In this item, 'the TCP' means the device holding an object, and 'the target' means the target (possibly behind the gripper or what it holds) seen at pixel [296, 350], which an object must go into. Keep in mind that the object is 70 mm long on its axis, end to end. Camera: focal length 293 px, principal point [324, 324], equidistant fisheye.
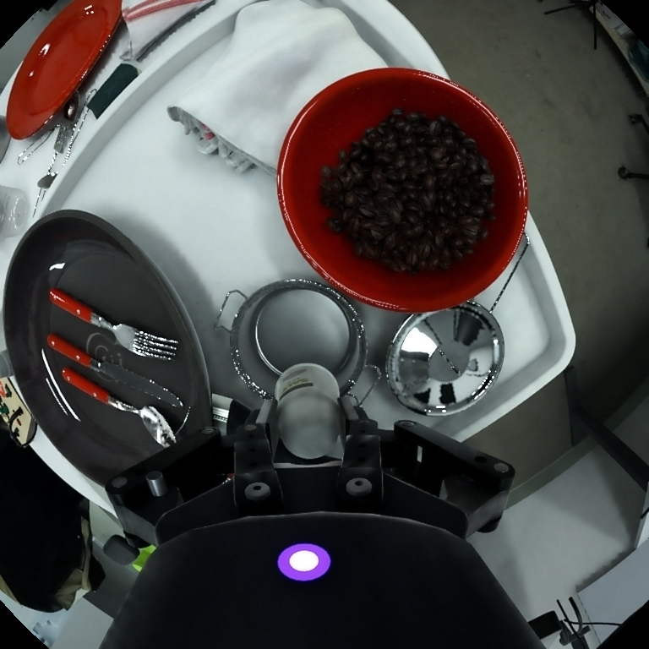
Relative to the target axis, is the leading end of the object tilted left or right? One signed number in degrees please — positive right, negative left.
-5
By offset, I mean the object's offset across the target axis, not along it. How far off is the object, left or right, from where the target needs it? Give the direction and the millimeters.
16.7 mm right
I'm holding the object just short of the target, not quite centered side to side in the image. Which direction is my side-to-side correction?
Leftward.
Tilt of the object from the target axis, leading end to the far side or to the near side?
far side
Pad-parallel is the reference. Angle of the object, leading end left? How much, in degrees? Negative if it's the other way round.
1
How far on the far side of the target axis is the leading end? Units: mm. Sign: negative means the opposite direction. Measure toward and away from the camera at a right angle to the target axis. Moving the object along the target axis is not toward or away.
27.1
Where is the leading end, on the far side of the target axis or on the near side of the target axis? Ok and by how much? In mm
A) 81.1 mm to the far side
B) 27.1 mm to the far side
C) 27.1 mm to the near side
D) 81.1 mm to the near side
B
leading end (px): [307, 393]
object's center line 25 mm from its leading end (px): [307, 406]
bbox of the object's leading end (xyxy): [274, 362, 339, 422]
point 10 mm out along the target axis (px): [294, 355]
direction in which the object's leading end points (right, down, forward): [-0.08, -0.09, 0.99]
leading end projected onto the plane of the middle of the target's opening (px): [308, 389]
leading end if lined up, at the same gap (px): [294, 353]
